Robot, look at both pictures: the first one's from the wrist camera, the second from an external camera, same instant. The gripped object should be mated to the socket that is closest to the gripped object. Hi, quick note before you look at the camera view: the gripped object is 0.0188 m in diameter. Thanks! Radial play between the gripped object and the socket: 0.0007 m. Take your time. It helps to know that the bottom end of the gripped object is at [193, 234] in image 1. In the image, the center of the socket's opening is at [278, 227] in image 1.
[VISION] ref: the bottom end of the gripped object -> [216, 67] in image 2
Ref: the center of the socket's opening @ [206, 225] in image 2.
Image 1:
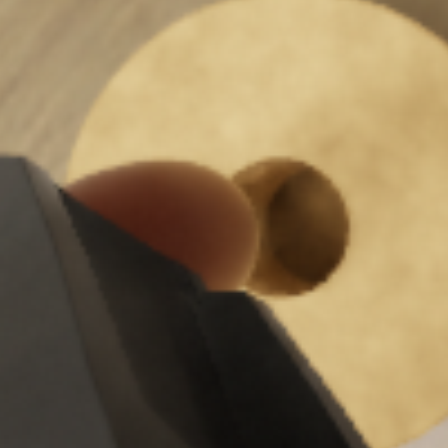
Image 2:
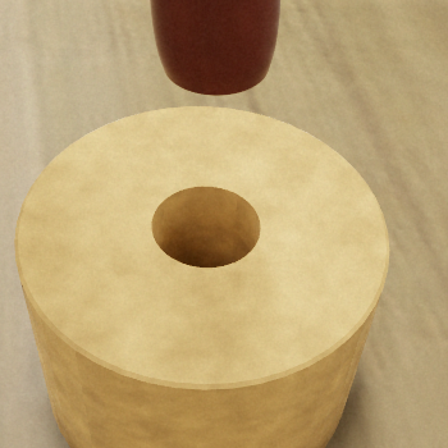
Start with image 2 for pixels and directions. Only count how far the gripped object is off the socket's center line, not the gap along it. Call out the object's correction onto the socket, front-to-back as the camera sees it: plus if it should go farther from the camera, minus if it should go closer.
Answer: -2 mm
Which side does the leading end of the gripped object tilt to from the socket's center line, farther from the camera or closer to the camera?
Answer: Closer
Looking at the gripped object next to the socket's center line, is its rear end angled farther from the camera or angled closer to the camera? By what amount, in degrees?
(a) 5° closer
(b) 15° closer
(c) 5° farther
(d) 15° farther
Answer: c
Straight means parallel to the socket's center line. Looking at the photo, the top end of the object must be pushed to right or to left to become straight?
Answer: right
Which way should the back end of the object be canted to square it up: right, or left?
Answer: It should be canted right.
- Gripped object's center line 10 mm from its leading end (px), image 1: [162, 244]
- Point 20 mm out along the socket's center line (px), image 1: [241, 229]
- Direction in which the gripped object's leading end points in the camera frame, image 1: [0.44, -0.05, 0.89]
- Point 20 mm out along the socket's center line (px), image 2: [209, 146]
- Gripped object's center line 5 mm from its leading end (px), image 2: [216, 38]
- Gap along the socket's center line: 35 mm
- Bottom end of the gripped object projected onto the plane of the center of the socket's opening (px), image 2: [209, 219]
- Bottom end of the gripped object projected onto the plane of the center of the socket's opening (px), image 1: [266, 230]
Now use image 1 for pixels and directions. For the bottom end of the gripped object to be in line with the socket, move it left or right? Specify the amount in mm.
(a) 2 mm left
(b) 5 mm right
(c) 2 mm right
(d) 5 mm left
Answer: c
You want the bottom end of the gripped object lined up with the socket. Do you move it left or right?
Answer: Right
